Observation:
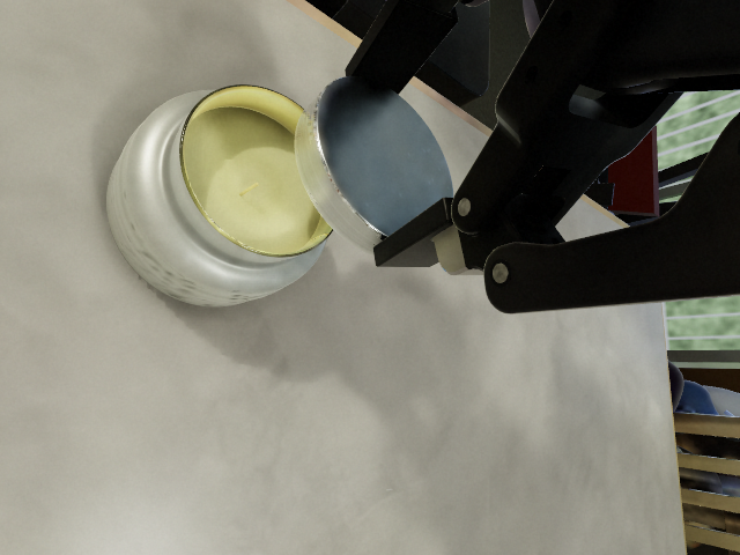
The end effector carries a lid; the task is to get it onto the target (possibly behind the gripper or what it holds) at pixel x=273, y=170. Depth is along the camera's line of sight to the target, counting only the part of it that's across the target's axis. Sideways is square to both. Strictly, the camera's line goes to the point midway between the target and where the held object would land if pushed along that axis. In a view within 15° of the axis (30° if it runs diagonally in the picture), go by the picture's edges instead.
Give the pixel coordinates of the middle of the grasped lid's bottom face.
(370, 176)
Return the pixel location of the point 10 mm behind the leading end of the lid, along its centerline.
(389, 162)
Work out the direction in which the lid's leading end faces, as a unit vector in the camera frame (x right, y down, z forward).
[-0.64, 0.29, 0.71]
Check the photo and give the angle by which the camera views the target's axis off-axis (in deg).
34 degrees
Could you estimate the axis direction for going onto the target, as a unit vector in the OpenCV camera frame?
[-0.63, 0.14, 0.76]
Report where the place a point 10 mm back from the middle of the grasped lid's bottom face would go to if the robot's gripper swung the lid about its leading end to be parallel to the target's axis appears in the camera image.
(388, 166)
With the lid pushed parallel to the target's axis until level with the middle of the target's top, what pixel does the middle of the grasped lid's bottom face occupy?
(352, 185)
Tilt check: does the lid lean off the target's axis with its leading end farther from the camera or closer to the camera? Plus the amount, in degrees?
closer, 7 degrees
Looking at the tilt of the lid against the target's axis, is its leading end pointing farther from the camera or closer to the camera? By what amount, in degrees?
closer, 7 degrees
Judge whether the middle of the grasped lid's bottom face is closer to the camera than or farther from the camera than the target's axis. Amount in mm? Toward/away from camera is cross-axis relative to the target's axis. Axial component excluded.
farther, 27.3 mm
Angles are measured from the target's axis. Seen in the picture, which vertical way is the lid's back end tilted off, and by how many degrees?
Up, 6°
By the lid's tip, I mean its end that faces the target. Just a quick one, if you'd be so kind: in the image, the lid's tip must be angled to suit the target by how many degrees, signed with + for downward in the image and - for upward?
-6°
